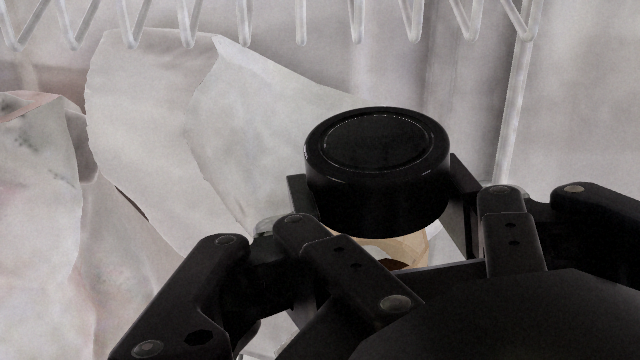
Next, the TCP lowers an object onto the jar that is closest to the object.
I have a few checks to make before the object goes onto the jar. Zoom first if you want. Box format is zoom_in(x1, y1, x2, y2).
zoom_in(250, 90, 520, 360)
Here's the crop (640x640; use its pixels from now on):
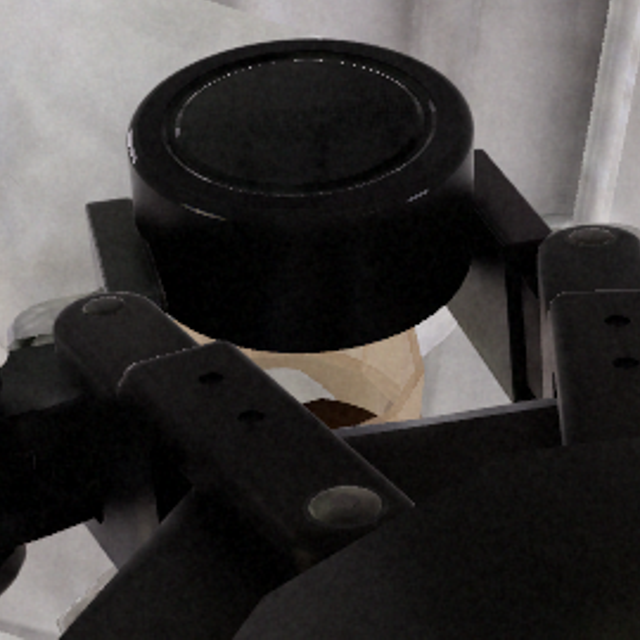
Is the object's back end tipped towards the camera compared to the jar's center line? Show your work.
If it were straight, the object would be seen about 52° from end-on
It's seen about 54° from end-on
Its back end leans 54 - 52 = 2° away from the camera, so its bottom points towards the camera
=> no
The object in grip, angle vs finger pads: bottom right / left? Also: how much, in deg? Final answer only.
right, 1°
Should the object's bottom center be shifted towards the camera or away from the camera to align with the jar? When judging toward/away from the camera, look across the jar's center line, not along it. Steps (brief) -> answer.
Bottom at x=304, y=249, jar at x=293, y=351
Gap along the axis ≈ 24.6 mm
Pushed straight on, it lands at x=297, y=385
Its miss has a component of 33.8 px towards the camera
Scale that way ≈ 4.73 px/mm
Offset = 33.8 / 4.73 = 7.1 mm
=> away
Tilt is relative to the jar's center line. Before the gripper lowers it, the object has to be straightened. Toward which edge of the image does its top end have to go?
Right
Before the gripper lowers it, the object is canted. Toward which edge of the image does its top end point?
Left
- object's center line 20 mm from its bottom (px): x=298, y=121
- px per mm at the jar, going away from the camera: 4.6
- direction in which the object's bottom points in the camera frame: [0.08, 0.82, 0.56]
